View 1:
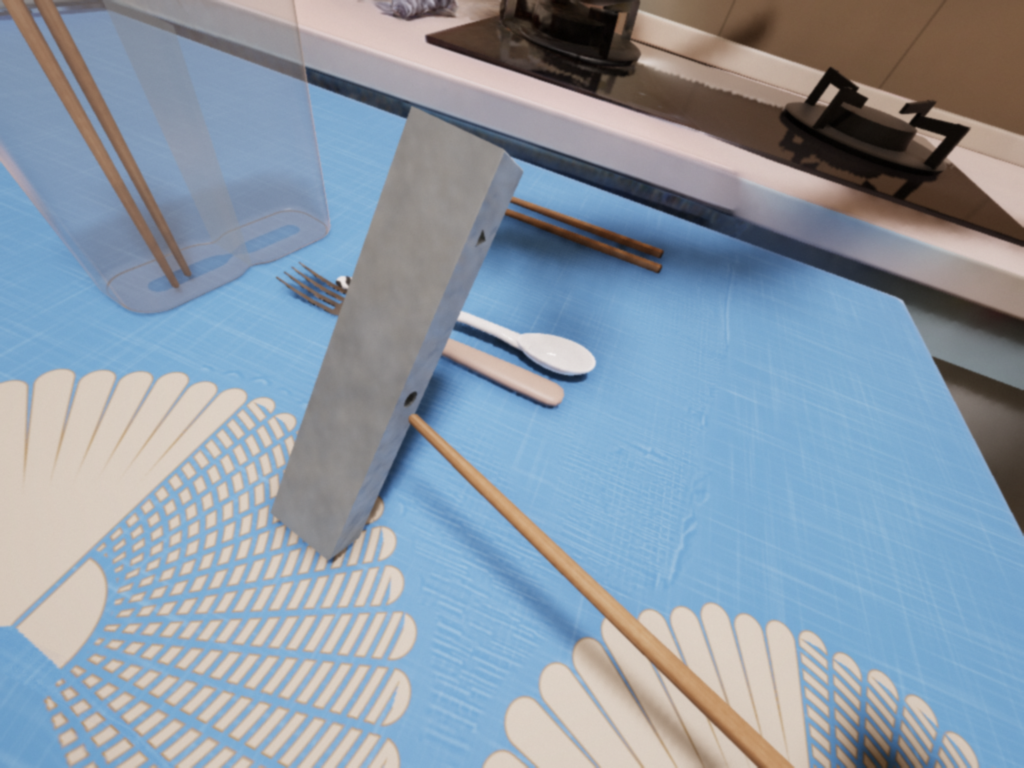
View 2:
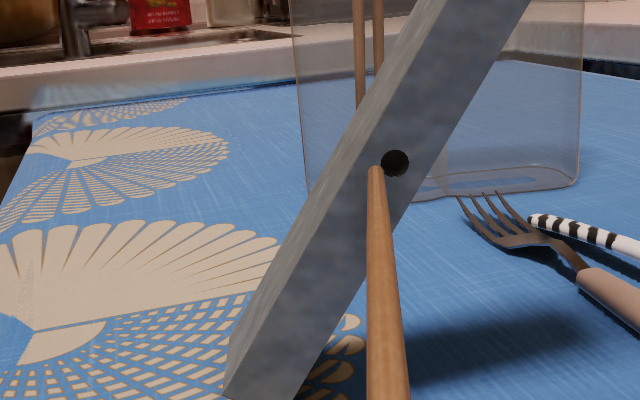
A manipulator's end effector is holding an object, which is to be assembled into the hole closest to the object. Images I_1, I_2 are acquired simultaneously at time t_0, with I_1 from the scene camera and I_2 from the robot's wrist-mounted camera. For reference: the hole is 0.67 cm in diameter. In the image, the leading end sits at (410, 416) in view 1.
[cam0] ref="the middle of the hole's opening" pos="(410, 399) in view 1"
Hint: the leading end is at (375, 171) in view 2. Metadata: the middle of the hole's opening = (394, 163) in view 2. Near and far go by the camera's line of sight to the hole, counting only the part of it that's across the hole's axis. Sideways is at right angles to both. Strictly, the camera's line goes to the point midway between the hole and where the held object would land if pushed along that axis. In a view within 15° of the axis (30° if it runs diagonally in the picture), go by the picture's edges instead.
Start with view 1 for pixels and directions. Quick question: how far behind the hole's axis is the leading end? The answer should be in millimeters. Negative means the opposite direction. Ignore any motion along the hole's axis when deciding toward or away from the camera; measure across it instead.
-2
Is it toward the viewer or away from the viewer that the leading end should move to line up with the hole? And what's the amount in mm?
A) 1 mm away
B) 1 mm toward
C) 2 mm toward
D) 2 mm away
D
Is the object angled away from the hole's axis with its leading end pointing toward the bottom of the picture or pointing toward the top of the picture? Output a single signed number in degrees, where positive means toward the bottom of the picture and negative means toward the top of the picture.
-9
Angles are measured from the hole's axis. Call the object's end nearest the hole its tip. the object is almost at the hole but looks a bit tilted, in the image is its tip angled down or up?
its tip is angled up.
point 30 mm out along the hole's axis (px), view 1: (479, 446)
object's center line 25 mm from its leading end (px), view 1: (462, 466)
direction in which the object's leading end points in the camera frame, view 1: [-0.74, -0.65, 0.19]
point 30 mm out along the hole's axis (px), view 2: (418, 200)
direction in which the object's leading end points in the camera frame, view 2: [0.05, -0.40, 0.91]
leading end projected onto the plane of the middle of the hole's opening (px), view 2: (373, 166)
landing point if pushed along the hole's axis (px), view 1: (400, 409)
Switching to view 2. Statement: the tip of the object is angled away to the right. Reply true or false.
true
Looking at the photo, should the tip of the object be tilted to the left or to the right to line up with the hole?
To the left.
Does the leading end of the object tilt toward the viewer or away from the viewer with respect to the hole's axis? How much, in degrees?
3° toward
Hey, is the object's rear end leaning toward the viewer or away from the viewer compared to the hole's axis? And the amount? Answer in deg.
3° away
